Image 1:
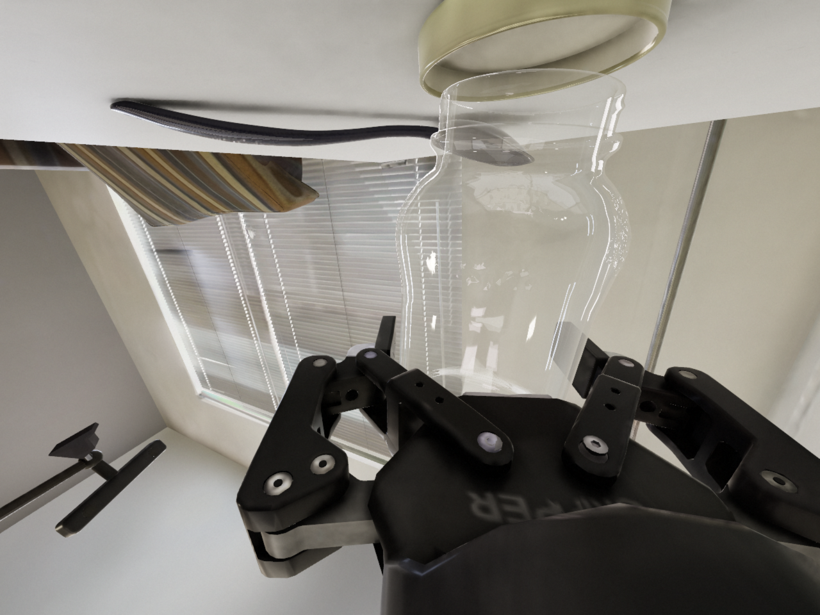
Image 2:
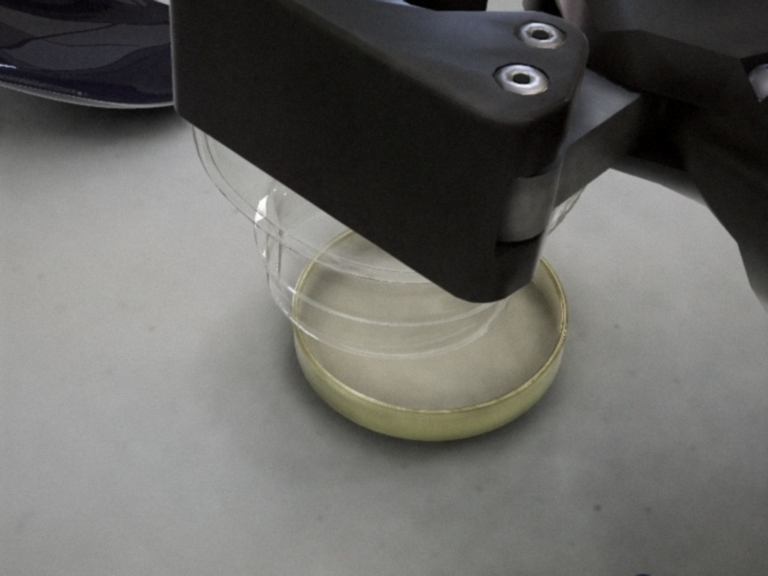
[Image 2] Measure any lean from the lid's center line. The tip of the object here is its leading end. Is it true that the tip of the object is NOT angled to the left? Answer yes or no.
no
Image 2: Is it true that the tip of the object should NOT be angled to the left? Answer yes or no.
yes
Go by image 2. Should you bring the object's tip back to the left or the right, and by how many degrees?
The right, 4°
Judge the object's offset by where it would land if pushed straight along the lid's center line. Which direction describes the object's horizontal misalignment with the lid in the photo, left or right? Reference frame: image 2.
Left
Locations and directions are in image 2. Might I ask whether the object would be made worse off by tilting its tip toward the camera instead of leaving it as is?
Yes
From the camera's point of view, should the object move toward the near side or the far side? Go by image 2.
Toward the near side.
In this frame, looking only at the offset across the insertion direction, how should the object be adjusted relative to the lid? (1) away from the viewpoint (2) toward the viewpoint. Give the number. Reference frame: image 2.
2
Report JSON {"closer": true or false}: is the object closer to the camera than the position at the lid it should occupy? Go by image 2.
{"closer": false}
